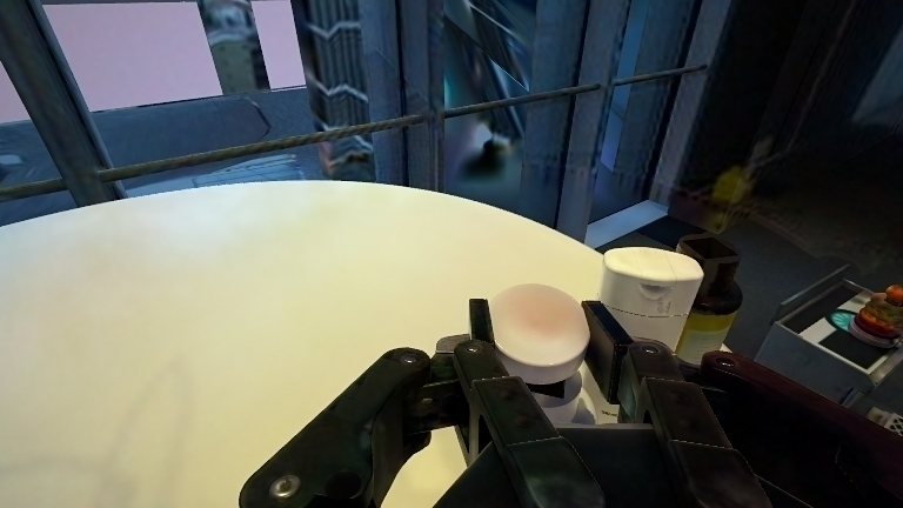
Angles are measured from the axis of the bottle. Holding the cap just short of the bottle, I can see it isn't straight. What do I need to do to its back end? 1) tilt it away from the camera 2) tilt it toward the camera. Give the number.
1
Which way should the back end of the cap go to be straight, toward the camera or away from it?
Away from the camera, by 10°.
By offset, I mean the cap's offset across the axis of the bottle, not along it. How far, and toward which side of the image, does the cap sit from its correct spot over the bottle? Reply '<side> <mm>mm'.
left 4.7mm
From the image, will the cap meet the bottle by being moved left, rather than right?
No
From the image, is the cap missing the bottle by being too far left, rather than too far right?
Yes
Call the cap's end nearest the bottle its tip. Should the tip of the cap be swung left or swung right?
It should be swung right.
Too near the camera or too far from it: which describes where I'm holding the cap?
Too near the camera.
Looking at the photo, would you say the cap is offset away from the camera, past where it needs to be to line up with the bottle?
No
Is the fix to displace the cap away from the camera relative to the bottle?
Yes
